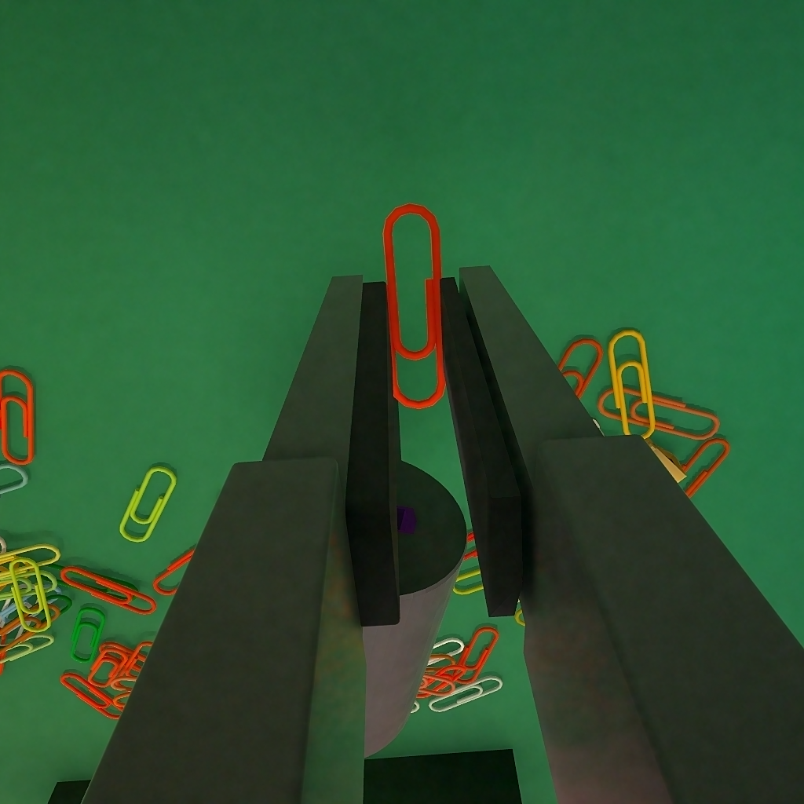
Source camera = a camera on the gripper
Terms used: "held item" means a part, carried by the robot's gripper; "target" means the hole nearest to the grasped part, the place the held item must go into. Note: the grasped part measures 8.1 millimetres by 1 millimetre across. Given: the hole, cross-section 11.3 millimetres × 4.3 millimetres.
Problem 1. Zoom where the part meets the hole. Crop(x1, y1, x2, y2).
crop(180, 240, 610, 670)
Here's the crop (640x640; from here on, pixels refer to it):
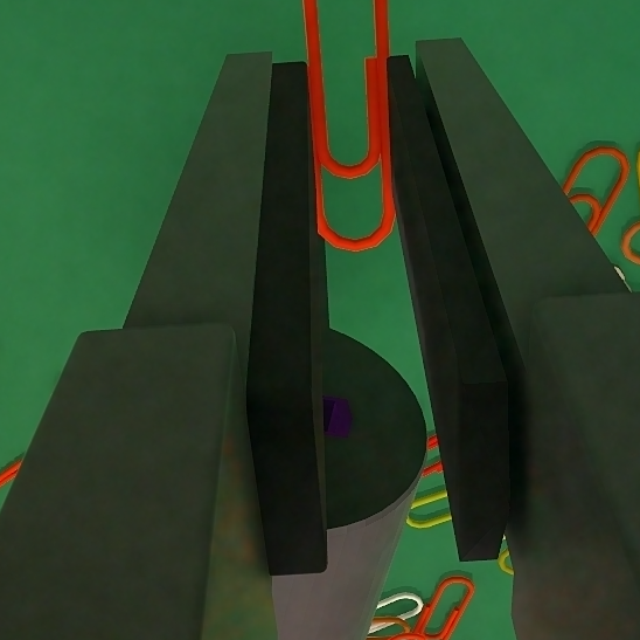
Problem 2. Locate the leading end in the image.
[356, 251]
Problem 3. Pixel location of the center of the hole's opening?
[280, 408]
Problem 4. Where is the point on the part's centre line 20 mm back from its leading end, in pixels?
[342, 37]
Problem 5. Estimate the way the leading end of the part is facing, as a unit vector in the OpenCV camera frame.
[0.07, 0.93, 0.35]
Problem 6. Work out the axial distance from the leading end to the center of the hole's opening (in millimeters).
13.6 mm
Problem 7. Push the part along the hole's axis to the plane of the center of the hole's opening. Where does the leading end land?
[330, 360]
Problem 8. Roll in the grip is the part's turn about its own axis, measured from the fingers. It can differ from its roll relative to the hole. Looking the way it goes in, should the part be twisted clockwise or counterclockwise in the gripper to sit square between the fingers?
It should be twisted counterclockwise in the gripper.
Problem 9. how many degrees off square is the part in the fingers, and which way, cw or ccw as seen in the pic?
7° cw
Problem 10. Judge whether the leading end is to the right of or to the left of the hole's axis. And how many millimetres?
right, 3.7 mm
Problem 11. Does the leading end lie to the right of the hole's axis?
yes
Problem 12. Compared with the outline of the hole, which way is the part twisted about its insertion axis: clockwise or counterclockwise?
It's twisted clockwise.
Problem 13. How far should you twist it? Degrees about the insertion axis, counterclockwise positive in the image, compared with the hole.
+6
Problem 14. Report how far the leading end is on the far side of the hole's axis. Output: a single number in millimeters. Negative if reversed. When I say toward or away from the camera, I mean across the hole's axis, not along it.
8.6
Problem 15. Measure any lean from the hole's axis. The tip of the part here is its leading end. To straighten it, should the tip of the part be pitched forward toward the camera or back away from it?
The tip should be pitched back away from the camera.
